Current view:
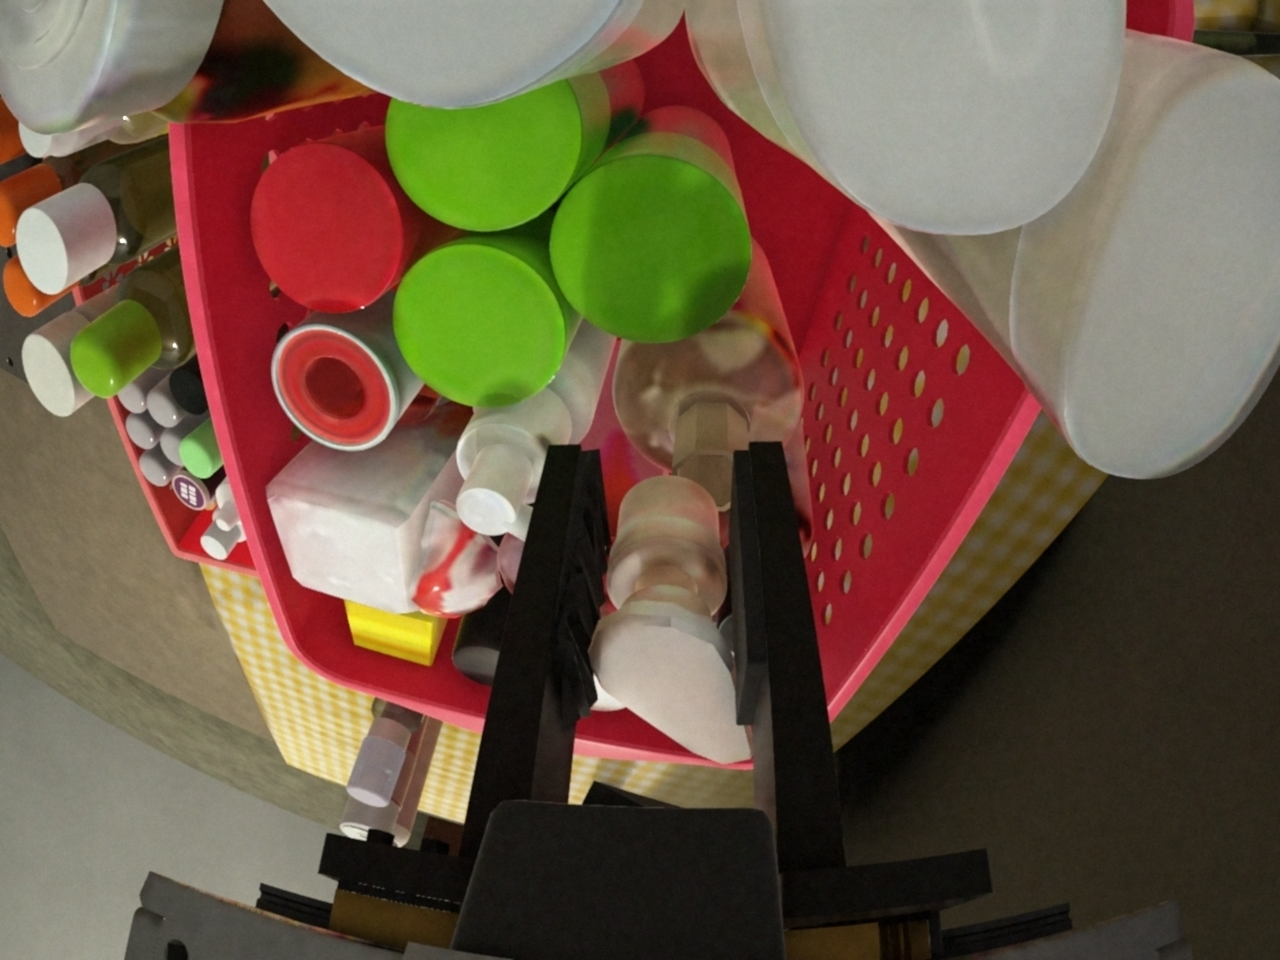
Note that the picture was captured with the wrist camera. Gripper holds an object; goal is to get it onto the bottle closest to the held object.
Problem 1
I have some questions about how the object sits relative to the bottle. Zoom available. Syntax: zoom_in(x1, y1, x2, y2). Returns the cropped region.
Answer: zoom_in(480, 390, 890, 800)
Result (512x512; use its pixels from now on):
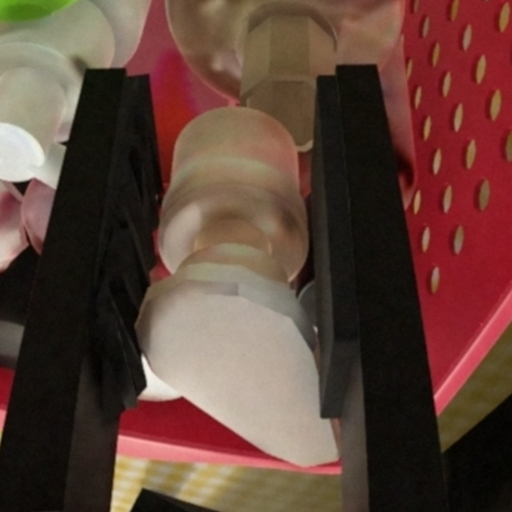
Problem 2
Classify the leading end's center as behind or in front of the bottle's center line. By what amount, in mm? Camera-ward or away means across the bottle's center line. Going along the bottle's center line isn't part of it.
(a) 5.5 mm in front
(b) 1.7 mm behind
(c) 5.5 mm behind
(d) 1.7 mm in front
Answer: c
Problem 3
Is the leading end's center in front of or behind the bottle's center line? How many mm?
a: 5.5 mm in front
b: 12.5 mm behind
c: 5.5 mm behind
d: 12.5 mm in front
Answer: c
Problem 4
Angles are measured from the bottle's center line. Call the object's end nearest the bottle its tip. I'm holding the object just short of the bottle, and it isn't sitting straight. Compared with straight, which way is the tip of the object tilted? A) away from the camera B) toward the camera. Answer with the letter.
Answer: A
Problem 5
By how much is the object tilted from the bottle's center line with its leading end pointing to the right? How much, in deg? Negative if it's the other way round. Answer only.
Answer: -1
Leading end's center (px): (235, 160)
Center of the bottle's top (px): (287, 115)
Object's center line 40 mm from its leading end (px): (223, 308)
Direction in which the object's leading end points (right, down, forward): [0.08, -0.51, 0.86]
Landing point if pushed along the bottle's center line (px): (238, 134)
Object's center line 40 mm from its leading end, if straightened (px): (218, 330)
